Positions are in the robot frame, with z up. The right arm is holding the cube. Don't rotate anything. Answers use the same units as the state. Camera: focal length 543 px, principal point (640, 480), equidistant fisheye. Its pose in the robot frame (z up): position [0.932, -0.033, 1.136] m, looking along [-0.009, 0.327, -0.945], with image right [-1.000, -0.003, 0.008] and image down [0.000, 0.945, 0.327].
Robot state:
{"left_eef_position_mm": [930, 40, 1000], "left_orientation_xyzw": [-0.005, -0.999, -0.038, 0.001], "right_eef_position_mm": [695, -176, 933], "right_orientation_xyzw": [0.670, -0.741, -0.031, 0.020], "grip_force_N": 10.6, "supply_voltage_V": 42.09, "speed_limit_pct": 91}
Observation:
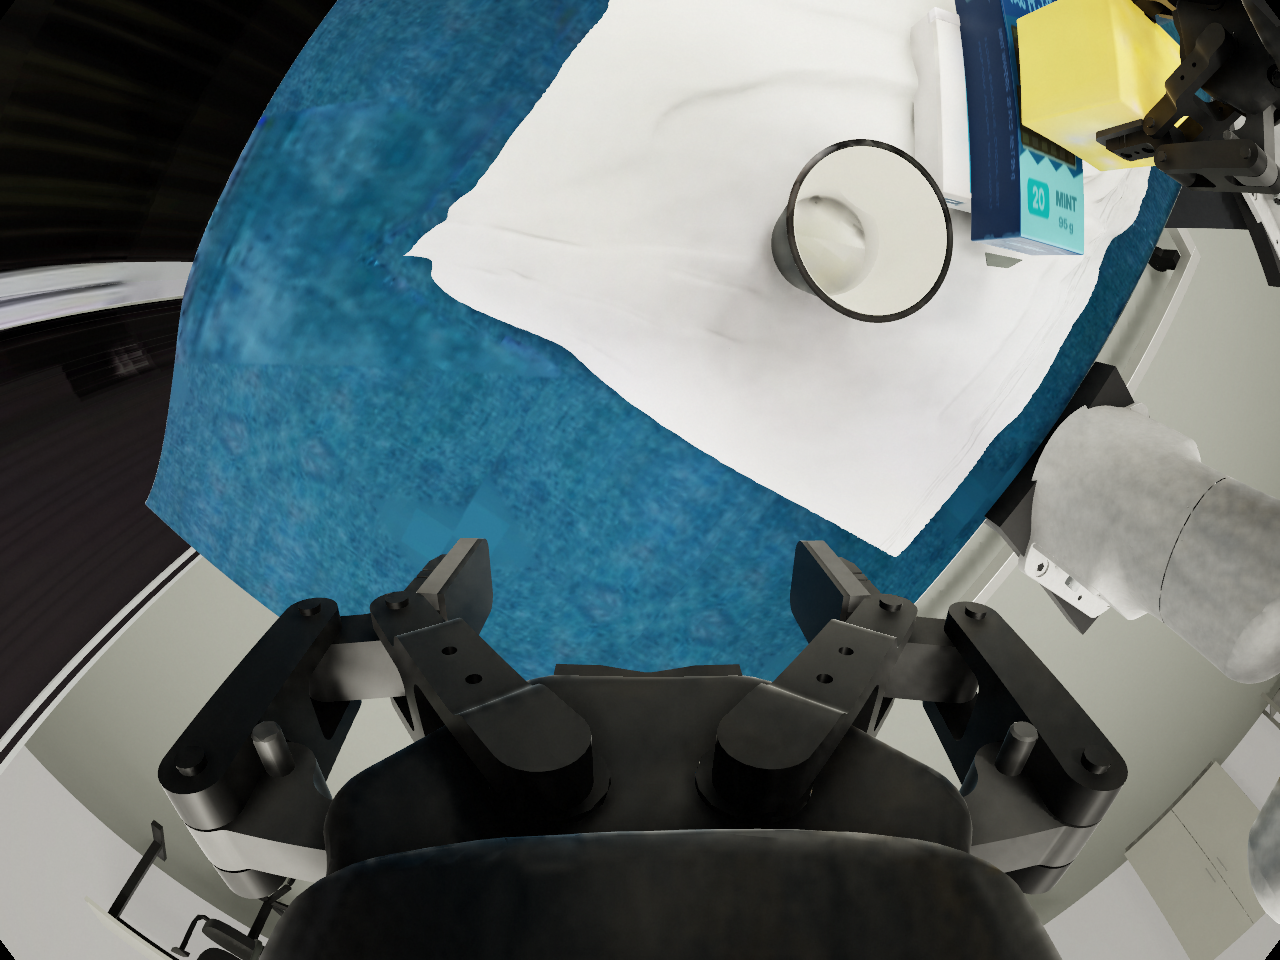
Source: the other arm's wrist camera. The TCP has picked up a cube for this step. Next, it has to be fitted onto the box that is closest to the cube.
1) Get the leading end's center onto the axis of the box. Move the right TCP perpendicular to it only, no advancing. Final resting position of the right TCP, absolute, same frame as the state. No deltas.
[697, -179, 933]

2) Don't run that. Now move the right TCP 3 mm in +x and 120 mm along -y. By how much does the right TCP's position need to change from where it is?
[3, -120, 0]
